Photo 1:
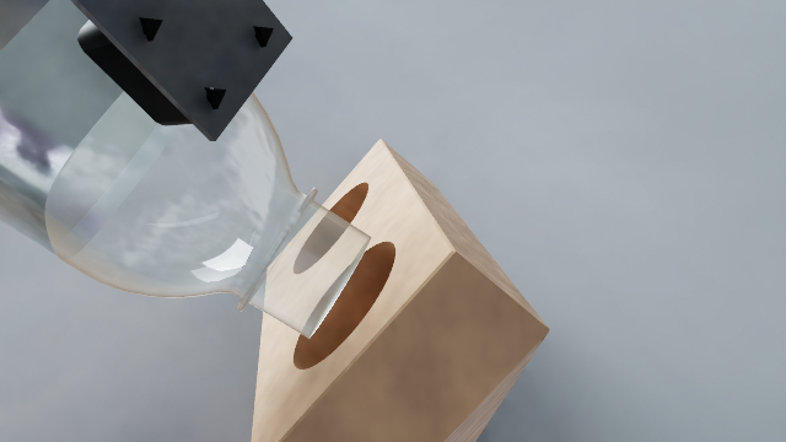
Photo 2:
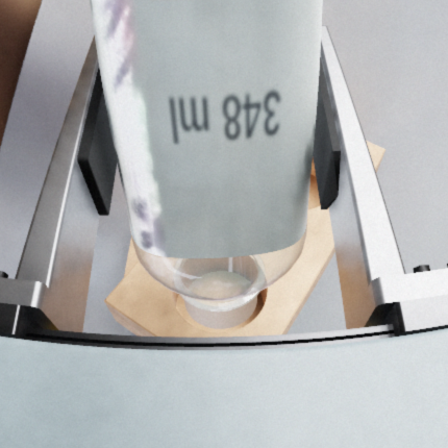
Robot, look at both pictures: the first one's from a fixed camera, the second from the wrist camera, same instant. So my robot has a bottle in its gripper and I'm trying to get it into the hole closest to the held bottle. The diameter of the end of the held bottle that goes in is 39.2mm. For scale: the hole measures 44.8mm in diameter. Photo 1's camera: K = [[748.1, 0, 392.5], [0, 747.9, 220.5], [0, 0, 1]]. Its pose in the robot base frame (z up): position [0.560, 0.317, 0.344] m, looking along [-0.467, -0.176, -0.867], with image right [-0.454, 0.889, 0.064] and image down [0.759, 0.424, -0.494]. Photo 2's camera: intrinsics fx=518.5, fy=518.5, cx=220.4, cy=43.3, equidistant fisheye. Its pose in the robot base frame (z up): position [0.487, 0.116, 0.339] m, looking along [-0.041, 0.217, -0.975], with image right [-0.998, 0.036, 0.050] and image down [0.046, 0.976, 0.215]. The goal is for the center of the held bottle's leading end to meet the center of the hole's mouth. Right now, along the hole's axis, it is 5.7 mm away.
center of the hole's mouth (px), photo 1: (343,303)
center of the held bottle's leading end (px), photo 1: (340,287)
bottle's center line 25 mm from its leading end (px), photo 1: (262,239)
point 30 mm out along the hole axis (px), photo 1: (261,240)
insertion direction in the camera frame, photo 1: [0.74, 0.61, 0.28]
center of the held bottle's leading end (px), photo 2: (220,299)
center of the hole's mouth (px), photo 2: (219,288)
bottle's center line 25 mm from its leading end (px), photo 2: (218,266)
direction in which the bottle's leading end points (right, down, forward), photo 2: [0.03, 0.88, 0.47]
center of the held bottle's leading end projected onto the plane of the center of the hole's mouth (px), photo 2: (220,303)
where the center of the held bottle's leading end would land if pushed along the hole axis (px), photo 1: (355,299)
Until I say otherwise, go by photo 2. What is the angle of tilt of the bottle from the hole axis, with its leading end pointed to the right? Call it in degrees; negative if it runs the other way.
1
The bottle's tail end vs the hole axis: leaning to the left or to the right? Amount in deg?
1 degree left
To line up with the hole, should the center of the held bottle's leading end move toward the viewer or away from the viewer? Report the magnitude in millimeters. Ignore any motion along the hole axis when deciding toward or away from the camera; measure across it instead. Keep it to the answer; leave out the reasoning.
8 mm away
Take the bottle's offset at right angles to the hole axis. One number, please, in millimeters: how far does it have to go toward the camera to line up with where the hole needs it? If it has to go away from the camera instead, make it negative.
-8 mm
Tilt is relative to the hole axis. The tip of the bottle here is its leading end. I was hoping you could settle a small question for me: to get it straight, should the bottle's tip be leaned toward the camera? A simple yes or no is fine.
No
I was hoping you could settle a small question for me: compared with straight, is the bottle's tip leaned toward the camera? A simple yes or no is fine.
Yes
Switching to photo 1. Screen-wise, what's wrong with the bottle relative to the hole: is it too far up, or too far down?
It's too far up on the screen.
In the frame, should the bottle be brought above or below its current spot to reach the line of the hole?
Below
